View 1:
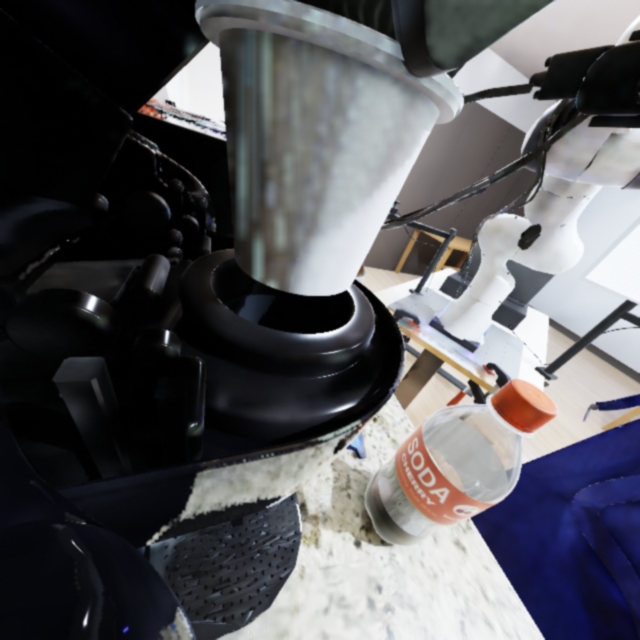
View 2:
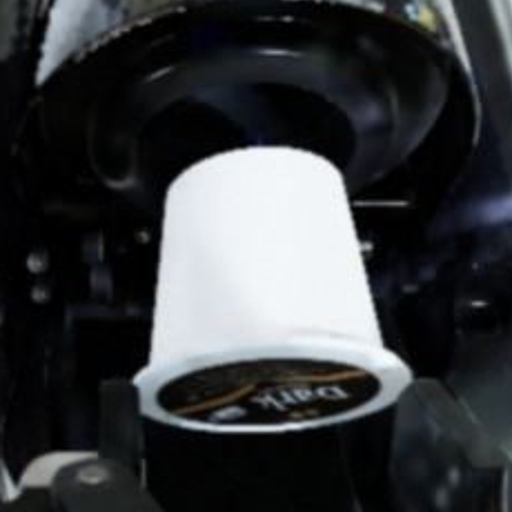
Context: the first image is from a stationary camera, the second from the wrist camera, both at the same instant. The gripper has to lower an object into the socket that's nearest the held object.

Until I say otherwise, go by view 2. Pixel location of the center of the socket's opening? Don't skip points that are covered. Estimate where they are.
(240, 157)
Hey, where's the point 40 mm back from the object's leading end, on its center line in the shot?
(266, 380)
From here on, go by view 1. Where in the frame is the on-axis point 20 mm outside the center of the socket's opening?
(302, 228)
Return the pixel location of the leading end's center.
(296, 263)
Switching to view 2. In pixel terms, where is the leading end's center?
(253, 196)
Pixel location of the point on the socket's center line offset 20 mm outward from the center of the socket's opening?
(244, 240)
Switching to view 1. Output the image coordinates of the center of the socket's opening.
(288, 287)
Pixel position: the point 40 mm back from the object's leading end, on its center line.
(333, 90)
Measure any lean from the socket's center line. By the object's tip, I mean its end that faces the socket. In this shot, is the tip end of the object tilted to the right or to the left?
It's tilted to the right.
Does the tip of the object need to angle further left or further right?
Further left
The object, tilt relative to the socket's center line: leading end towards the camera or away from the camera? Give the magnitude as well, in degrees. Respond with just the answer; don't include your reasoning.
away, 1 degree
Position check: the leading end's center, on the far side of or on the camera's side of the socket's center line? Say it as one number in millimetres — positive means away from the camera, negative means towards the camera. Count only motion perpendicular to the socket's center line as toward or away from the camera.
-2
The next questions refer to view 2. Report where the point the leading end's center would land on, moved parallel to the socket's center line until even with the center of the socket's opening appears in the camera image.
(250, 157)
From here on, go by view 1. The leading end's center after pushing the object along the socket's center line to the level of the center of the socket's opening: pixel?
(289, 290)
